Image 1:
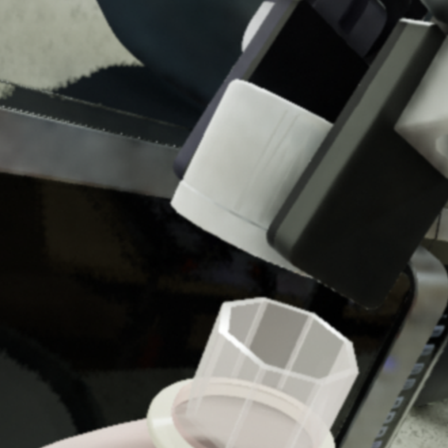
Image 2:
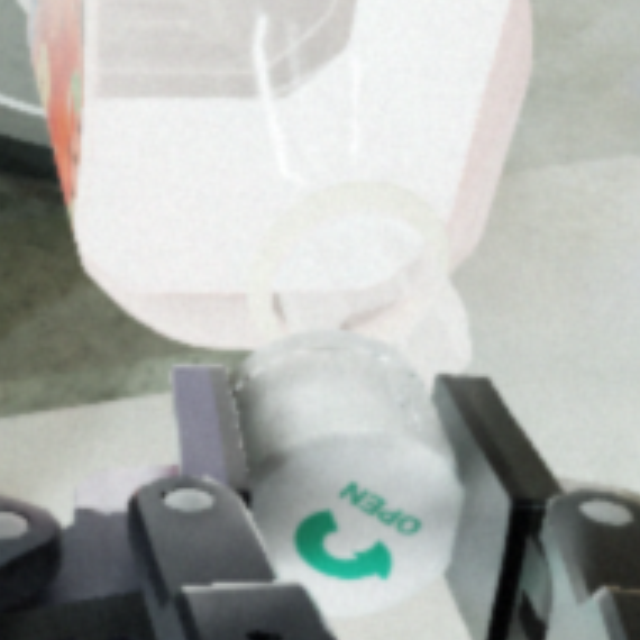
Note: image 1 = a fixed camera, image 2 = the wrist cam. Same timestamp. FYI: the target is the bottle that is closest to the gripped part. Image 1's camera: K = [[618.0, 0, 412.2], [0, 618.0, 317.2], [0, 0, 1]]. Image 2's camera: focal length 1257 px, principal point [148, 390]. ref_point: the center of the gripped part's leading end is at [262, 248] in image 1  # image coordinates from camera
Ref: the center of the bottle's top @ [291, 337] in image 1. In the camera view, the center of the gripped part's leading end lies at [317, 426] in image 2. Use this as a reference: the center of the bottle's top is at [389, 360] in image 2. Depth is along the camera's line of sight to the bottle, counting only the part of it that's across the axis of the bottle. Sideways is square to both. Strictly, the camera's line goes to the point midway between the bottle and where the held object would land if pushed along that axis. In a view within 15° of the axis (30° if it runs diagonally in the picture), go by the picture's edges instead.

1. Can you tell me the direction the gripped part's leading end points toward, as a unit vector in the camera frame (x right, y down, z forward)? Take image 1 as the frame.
[-0.46, 0.88, 0.16]
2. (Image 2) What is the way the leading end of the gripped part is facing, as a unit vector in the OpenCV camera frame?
[-0.01, -0.53, 0.85]
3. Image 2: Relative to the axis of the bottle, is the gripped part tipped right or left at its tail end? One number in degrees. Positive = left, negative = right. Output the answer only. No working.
3
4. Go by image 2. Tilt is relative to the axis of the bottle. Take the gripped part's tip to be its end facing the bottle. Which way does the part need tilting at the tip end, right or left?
Left
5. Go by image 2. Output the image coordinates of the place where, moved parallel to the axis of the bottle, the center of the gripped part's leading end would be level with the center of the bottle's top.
[301, 381]
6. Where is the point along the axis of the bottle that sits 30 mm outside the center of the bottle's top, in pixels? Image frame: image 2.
[457, 511]
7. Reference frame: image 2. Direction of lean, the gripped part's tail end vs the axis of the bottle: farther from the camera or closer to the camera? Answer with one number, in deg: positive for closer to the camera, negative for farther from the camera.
11
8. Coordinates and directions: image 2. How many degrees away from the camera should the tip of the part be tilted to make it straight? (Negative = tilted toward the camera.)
-11°
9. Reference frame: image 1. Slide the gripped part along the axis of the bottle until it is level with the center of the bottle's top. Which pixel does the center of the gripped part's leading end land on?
[243, 295]
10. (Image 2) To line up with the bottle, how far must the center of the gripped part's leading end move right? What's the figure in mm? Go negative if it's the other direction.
12.8
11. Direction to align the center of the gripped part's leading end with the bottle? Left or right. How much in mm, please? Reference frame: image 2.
right, 12.8 mm
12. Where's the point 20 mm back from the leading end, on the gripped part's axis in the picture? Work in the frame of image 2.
[337, 515]
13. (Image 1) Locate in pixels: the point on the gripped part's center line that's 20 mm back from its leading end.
[313, 140]
